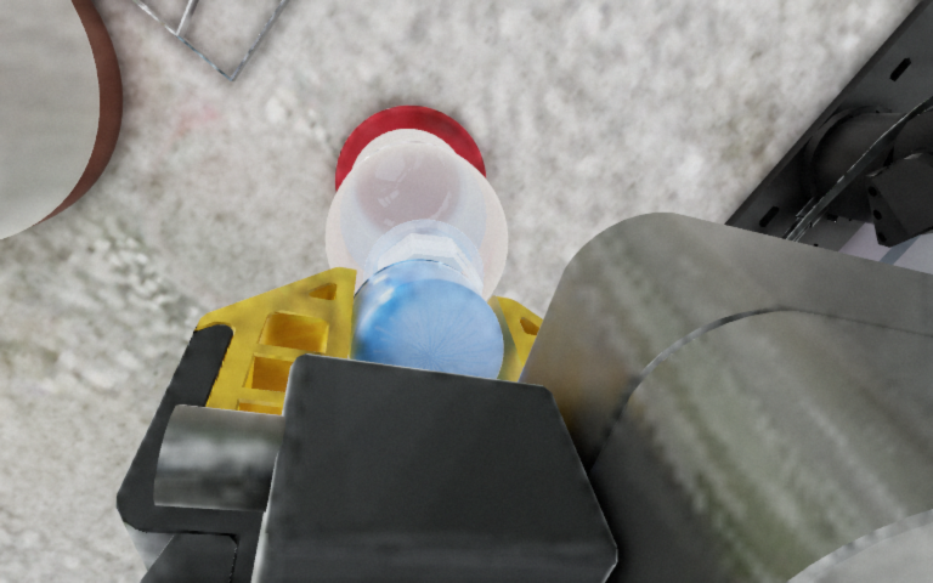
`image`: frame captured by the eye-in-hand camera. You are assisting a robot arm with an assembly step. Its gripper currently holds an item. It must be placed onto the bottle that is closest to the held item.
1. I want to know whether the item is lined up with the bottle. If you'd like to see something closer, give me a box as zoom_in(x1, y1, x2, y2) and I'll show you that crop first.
zoom_in(290, 170, 540, 420)
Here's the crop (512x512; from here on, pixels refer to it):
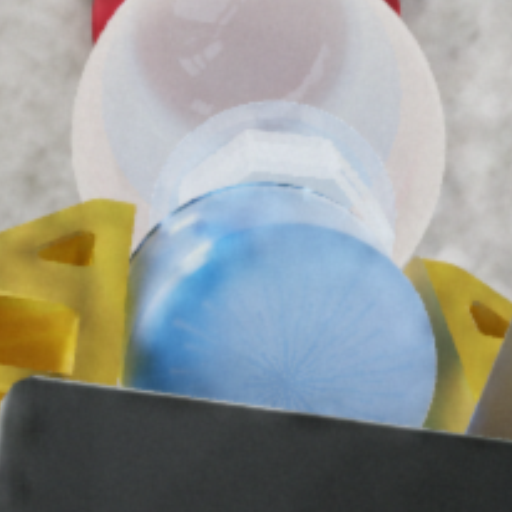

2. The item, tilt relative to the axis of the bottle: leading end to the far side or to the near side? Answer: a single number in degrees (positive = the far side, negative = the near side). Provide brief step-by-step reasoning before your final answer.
If it were straight, the item would be seen about 21° from end-on
It's seen about 20° from end-on
Its tail end leans 21 - 20 = 1° to the near side, so its leading end points to the far side
So: 1

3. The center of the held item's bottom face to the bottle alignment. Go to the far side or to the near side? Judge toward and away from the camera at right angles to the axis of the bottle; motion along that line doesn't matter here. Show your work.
Leading end at (258, 322), bottle at (281, 269)
Gap along the axis ≈ 6.0 mm
Pushed straight on, it lands at (256, 303)
Its miss has a component of 31.2 px to the far side
Scale that way ≈ 8.18 px/mm
Offset = 31.2 / 8.18 = 3.8 mm
So: Near side

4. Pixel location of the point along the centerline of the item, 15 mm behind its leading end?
(280, 368)

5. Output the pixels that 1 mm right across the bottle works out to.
8.7

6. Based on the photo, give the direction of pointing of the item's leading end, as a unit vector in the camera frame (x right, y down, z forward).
[-0.22, -0.25, 0.94]

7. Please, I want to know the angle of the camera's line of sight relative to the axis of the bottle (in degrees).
19 degrees

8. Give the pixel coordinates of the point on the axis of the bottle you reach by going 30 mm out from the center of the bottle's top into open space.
(298, 371)

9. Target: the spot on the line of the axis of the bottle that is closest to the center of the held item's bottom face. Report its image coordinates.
(284, 286)

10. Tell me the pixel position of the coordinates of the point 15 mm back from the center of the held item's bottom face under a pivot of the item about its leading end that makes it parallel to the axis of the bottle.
(263, 375)
